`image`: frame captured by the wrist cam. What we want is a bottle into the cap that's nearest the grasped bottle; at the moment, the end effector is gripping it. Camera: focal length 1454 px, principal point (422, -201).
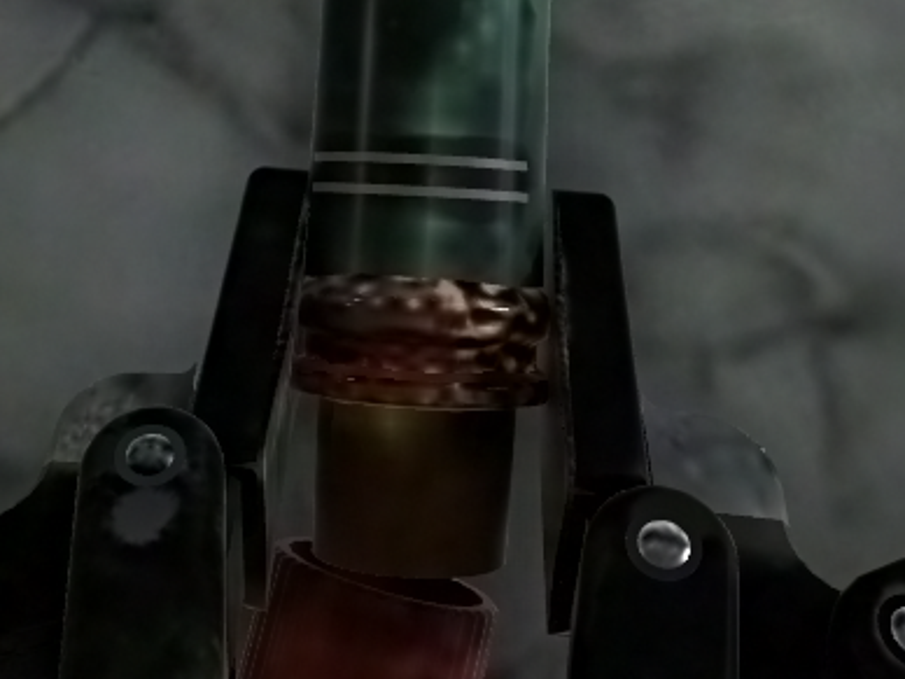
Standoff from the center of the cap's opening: 2.7 mm
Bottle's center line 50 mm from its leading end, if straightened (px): (526, 61)
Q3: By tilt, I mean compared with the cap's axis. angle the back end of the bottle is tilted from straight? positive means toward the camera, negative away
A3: +2.8°
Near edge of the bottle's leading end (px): (404, 580)
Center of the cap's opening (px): (385, 573)
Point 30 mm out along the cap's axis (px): (458, 270)
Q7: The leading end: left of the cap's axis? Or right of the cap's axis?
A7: Right
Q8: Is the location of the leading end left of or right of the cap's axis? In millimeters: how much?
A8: Right, 1.9 mm
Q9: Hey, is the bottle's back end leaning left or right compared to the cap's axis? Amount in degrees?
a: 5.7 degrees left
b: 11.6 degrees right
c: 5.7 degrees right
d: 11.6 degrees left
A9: d
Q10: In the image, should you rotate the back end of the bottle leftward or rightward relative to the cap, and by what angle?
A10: Rightward, 11.6°
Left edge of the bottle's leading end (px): (311, 551)
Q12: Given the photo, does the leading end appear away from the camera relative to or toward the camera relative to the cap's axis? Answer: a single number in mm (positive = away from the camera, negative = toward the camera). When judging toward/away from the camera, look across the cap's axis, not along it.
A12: -4.7
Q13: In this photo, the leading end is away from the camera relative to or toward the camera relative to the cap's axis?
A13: Toward
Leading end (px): (408, 557)
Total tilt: 11.9 degrees
